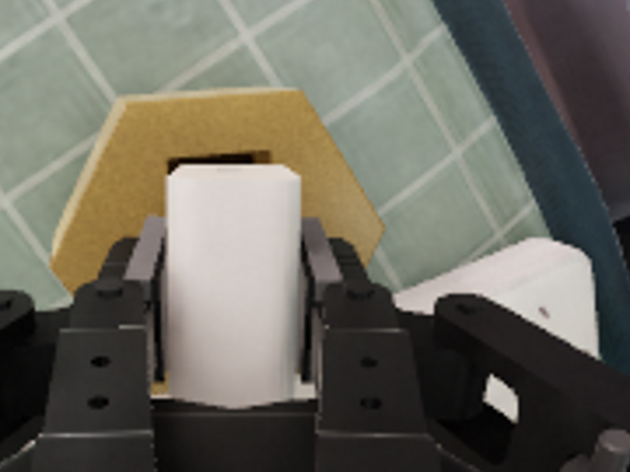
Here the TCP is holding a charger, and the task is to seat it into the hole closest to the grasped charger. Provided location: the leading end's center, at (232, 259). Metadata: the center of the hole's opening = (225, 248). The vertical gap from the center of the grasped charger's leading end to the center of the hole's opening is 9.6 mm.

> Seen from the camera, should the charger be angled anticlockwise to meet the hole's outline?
Yes

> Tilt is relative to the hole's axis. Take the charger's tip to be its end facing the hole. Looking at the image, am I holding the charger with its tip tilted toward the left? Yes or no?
No

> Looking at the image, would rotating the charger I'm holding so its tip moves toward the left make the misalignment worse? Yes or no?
No

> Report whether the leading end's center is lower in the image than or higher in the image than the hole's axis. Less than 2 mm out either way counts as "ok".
ok

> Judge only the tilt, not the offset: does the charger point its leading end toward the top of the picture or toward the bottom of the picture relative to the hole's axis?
Down

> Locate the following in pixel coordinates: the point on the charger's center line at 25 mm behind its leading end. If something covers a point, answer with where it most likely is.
(232, 280)

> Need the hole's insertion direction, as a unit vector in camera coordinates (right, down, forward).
[-0.23, -0.17, 0.96]

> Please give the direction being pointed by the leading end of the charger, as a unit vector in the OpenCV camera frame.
[-0.02, -0.09, 1.00]

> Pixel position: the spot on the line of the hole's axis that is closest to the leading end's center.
(232, 258)

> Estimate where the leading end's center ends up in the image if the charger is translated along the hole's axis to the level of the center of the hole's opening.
(225, 249)
